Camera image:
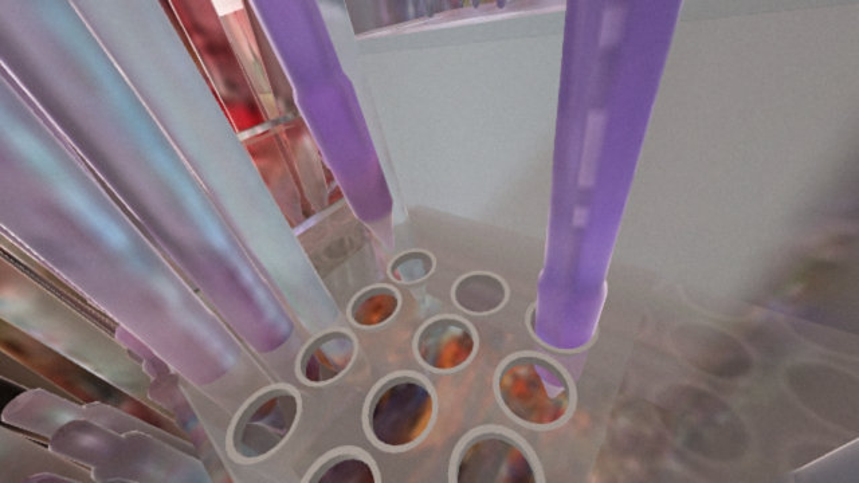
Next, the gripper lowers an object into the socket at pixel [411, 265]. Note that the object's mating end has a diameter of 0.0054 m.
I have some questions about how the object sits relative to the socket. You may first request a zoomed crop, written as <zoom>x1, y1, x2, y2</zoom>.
<zoom>300, 140, 480, 320</zoom>
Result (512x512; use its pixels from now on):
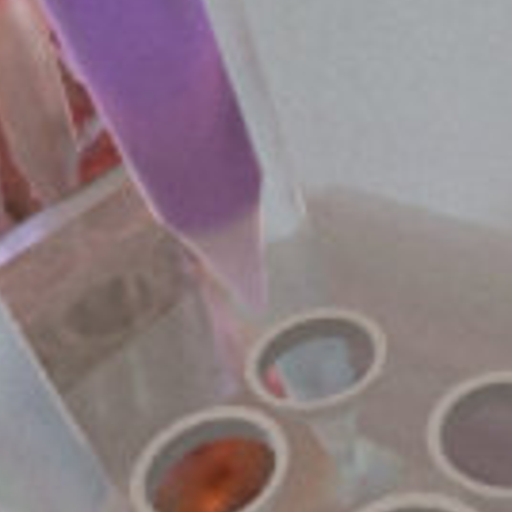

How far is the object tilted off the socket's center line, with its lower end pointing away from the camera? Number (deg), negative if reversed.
+4

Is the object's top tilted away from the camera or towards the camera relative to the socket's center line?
towards

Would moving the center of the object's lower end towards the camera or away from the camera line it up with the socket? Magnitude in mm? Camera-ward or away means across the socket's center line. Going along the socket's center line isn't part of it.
towards, 7.6 mm

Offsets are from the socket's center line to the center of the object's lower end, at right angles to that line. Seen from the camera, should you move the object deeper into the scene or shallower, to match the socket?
Shallower

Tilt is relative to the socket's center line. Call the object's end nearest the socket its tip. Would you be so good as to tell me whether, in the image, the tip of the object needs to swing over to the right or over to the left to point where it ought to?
It needs to swing 4° over to the left.

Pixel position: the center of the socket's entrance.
(315, 355)

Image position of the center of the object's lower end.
(261, 313)

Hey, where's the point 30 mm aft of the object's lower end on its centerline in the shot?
(145, 49)

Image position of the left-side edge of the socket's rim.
(256, 373)

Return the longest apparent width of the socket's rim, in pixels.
122 px

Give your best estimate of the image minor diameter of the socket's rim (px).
81 px

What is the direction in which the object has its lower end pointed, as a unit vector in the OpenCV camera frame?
[0.22, 0.70, 0.68]

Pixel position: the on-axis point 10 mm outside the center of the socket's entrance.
(292, 274)

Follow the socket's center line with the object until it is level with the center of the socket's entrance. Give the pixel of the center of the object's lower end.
(263, 319)

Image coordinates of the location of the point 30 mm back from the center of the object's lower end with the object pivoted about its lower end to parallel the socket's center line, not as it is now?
(169, 31)
